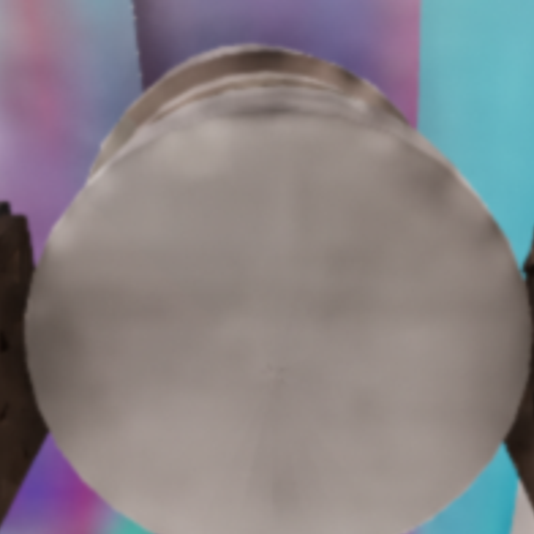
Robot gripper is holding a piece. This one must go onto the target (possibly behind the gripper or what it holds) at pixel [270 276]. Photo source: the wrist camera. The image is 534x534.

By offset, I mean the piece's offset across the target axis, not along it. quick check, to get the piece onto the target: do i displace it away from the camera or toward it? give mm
toward the camera, 2.1 mm
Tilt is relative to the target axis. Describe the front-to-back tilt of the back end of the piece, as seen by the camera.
Leaning away from the camera
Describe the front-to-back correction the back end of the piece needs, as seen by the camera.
Leaning toward the camera
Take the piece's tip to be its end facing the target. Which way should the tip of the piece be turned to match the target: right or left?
Left
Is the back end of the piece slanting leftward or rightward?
It slants leftward.
